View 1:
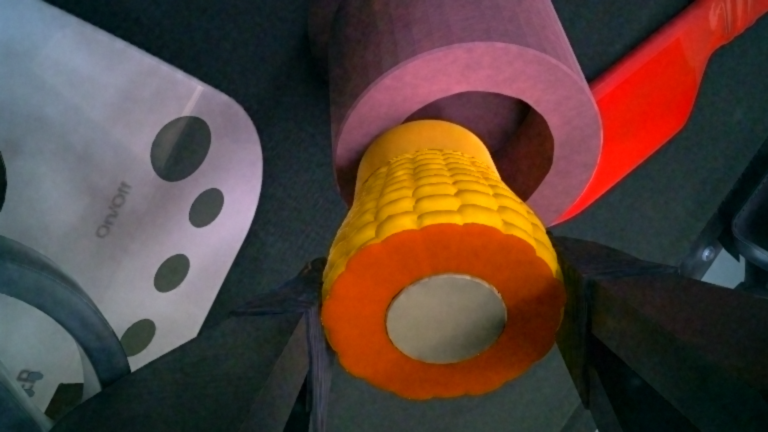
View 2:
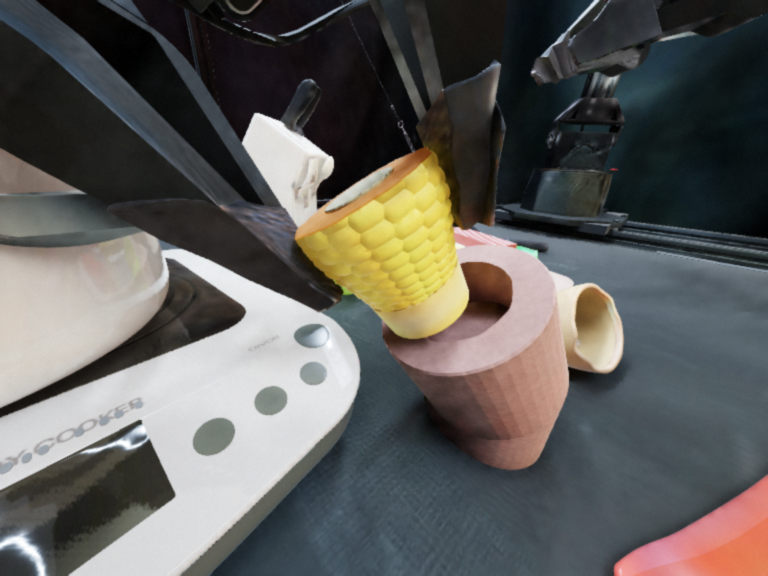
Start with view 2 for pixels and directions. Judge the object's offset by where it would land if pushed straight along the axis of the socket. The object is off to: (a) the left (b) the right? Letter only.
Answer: a

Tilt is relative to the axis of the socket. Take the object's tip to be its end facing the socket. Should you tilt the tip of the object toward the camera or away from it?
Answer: away

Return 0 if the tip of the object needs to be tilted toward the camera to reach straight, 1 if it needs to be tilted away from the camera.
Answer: 1

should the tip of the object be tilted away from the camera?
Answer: yes

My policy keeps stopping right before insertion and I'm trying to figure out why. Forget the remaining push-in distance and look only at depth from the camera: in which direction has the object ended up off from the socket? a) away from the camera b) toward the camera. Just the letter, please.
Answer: b

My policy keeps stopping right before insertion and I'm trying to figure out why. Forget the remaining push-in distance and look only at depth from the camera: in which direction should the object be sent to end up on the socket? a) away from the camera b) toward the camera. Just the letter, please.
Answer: a
